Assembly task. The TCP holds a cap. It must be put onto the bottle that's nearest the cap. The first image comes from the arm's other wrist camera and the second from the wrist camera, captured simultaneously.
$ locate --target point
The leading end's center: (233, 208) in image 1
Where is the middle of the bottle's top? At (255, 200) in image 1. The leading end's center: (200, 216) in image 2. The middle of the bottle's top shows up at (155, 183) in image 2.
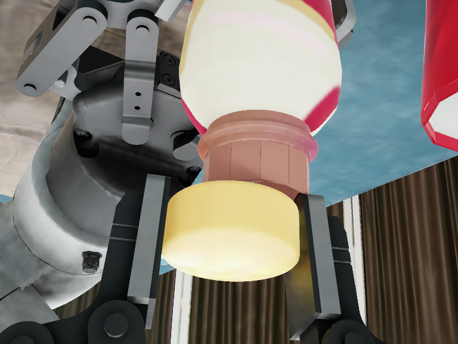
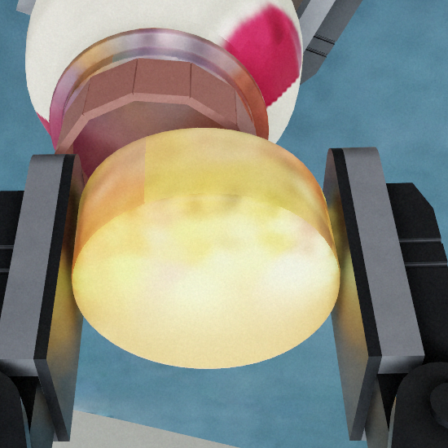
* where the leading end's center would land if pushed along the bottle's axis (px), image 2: (200, 199)
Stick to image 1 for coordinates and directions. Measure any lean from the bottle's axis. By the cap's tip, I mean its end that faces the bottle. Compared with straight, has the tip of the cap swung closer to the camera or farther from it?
farther
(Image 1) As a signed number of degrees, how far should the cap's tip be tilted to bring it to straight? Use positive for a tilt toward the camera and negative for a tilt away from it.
+7°
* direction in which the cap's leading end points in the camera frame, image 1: [0.04, -0.86, 0.51]
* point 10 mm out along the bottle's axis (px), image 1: (253, 231)
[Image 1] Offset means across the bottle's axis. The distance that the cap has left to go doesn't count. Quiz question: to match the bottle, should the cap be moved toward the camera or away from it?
Away from it
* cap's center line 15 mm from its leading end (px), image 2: (202, 288)
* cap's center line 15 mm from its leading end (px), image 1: (231, 256)
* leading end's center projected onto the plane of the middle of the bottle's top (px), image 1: (234, 193)
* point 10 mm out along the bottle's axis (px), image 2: (153, 220)
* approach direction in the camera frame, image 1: [0.06, -0.91, 0.40]
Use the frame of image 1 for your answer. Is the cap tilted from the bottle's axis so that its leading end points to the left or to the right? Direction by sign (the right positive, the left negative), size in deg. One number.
-1
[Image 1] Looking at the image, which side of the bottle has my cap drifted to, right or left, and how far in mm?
Left, 6.3 mm
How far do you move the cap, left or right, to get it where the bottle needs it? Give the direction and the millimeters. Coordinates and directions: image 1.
6.3 mm right
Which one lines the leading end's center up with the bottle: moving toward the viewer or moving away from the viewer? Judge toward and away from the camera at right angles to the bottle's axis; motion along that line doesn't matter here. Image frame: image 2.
toward
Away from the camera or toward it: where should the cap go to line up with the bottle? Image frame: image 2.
Toward it
